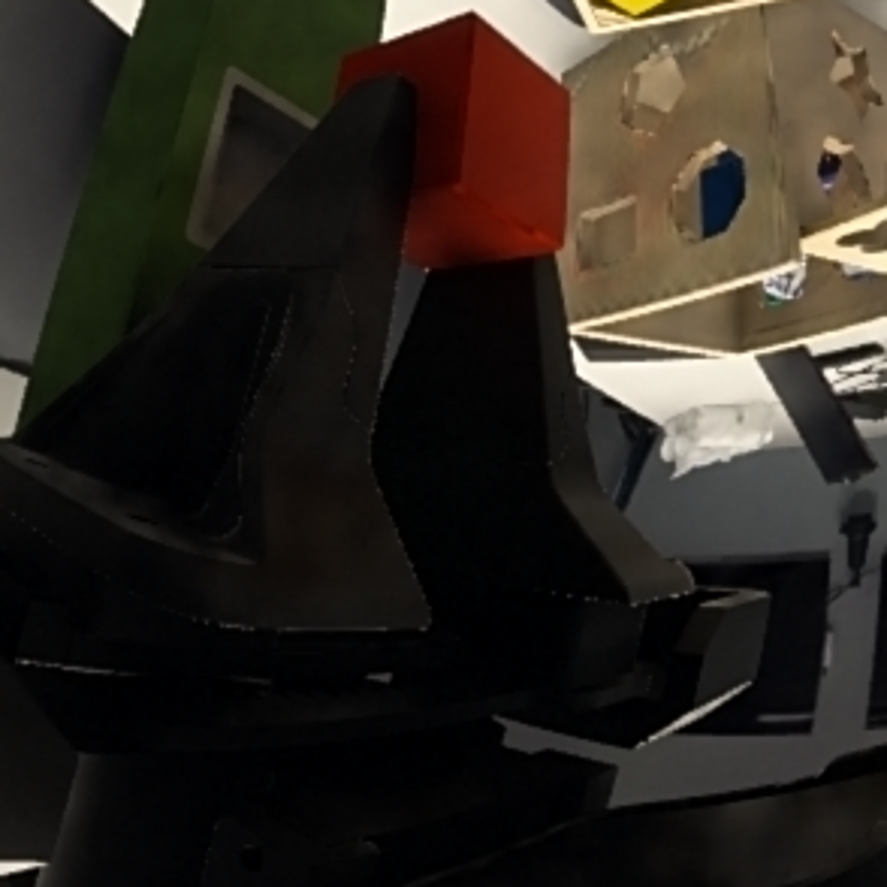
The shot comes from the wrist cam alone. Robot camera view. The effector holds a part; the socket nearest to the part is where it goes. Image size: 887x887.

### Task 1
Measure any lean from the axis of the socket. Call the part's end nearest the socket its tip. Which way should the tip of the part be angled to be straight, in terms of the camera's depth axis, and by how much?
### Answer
Toward the camera, 2°

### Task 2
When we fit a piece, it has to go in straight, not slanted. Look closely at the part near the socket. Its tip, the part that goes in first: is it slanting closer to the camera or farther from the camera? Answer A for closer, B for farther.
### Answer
B

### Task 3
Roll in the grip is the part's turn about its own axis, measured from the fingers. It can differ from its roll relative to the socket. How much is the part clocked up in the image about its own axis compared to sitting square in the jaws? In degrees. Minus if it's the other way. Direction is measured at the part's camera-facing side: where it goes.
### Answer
1

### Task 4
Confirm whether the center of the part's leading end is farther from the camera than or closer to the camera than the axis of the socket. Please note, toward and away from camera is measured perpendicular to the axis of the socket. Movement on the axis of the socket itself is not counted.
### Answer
closer

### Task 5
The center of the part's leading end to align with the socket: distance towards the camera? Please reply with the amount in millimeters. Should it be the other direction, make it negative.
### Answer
-2

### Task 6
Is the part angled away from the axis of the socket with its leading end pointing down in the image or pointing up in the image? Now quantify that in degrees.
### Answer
down, 2 deg

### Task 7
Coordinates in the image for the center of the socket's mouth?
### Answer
(274, 184)

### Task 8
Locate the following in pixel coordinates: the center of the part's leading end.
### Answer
(383, 166)

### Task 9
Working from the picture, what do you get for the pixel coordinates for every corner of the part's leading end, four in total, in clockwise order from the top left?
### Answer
(339, 53), (444, 126), (425, 272), (306, 214)

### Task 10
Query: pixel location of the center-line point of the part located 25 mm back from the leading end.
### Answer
(510, 135)

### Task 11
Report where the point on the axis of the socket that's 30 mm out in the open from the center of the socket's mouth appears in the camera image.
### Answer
(402, 161)

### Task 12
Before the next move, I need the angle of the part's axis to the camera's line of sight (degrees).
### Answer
50 deg

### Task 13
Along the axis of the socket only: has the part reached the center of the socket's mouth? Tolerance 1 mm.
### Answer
no

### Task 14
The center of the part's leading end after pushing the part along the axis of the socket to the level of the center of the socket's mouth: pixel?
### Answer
(268, 185)
